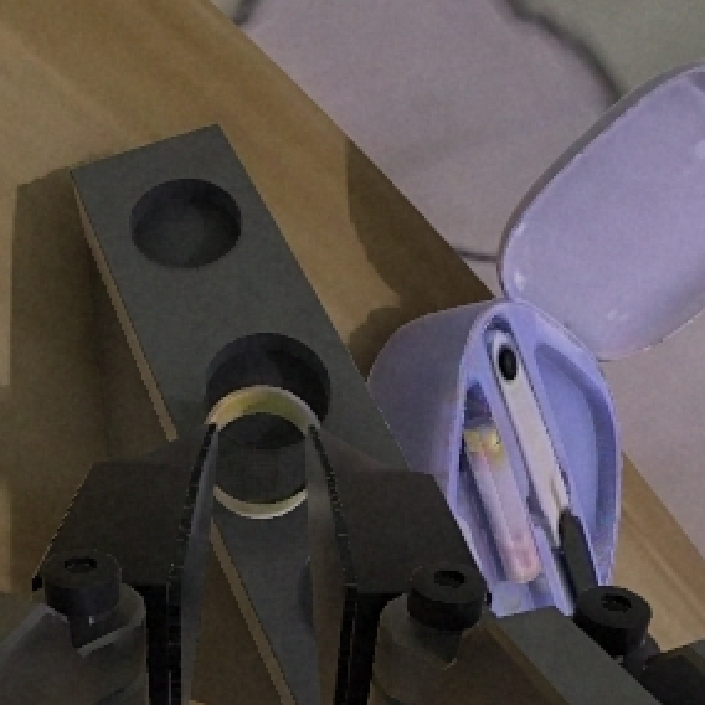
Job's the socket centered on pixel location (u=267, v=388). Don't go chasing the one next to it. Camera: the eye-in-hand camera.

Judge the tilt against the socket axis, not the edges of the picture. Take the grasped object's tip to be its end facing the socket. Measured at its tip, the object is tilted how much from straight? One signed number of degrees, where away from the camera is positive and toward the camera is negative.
+4.6°
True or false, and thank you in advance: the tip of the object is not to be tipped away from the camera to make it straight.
True
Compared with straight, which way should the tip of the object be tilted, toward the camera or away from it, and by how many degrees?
Toward the camera, 4.6°
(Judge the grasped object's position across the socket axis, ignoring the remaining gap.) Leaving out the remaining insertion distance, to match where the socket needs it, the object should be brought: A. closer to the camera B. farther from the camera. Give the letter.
B
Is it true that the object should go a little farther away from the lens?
Yes
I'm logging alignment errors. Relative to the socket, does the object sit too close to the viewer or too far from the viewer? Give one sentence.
It sits too close to the viewer.
